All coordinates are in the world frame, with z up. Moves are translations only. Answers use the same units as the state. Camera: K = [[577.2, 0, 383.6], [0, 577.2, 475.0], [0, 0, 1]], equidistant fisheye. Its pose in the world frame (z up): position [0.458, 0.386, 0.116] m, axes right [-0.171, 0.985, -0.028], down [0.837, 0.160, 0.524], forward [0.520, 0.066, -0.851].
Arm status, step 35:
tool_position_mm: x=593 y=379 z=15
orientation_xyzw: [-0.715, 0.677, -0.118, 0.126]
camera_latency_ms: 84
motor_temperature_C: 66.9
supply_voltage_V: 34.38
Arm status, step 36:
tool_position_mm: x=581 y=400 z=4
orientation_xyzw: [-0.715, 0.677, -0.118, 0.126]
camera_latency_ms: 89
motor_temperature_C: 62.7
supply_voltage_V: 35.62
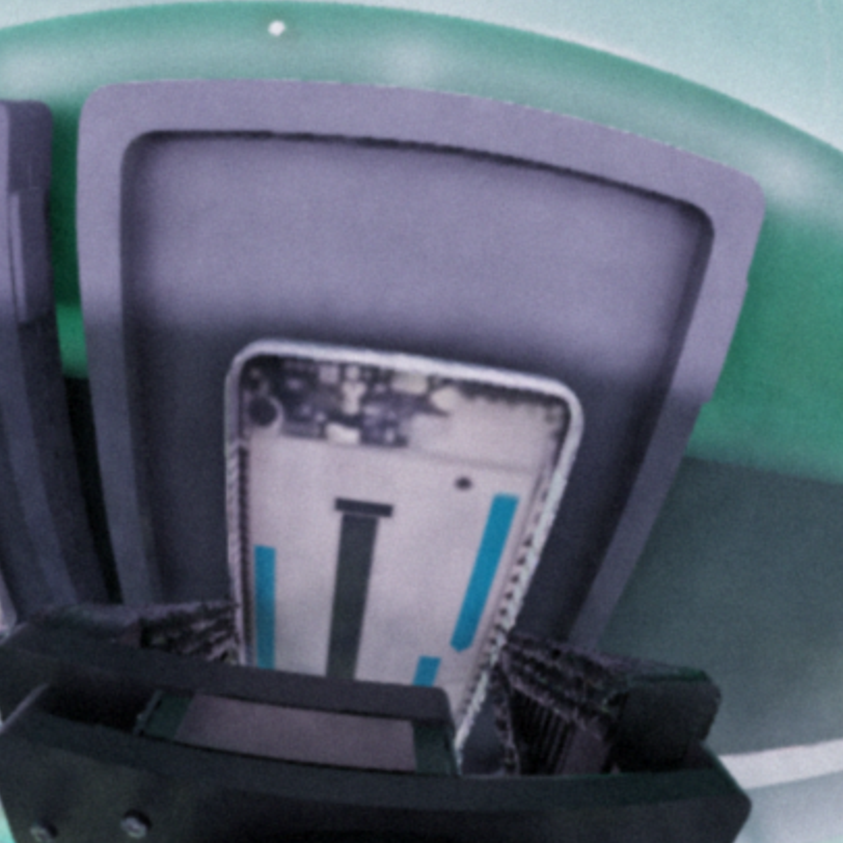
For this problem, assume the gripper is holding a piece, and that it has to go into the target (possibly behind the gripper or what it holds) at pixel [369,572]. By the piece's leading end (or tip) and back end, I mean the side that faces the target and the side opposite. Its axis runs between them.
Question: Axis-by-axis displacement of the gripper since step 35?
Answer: x=-12 y=21 z=-11
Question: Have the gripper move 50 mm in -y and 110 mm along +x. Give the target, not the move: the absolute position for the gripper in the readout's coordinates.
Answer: x=691 y=350 z=4
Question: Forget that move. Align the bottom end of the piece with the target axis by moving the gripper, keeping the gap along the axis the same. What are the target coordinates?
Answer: x=569 y=398 z=4
